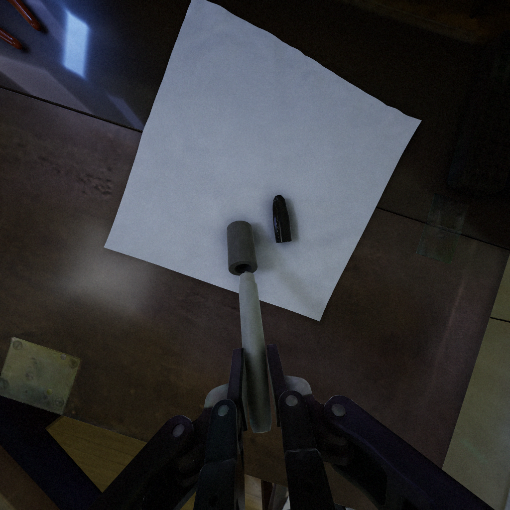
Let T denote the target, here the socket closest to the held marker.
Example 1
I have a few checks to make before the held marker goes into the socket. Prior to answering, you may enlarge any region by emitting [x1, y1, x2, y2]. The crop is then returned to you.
[200, 230, 310, 340]
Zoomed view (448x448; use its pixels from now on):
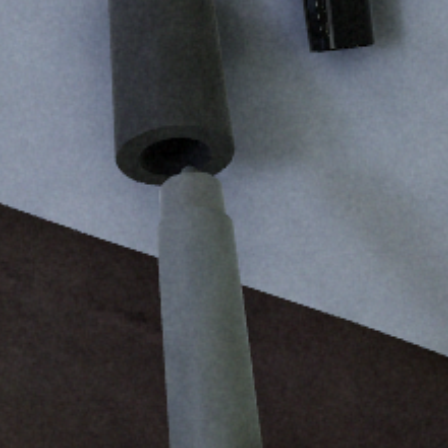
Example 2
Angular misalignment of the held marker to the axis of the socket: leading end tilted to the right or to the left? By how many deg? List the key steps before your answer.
Leading end at [189, 167]
50 mm back along its center line: [209, 388]
If it were straight, that would be at [213, 400]
The difference has a component of 2.8 px to the left
At about 5.5 px/mm, that's 2.8 / 5.5 = 0.5 mm
Its tail end leans asin(0.5 / 50) = 1° that way, so its leading end points to the right
=> Right, 1°
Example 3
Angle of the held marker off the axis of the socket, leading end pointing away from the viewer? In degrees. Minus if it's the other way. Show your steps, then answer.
If it were straight, the held marker would be seen about 60° from end-on
It's seen about 52° from end-on
Its tail end leans 60 - 52 = 8° toward the viewer, so its leading end points away from the viewer
=> +8
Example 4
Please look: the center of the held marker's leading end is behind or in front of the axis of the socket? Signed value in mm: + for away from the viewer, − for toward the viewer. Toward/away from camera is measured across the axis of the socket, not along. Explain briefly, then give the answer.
Leading end at [189, 167], socket at [175, 157]
Gap along the axis ≈ 4.8 mm
Pushed straight in, it lands at [187, 149]
Its miss has a component of 7.3 px toward the viewer
Scale that way ≈ 2.27 px/mm
Offset = 7.3 / 2.27 = 3.2 mm
=> -3.2
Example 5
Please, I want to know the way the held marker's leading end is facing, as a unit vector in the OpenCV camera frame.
[-0.10, -0.74, 0.67]
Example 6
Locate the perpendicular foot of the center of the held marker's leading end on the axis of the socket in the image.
[177, 175]
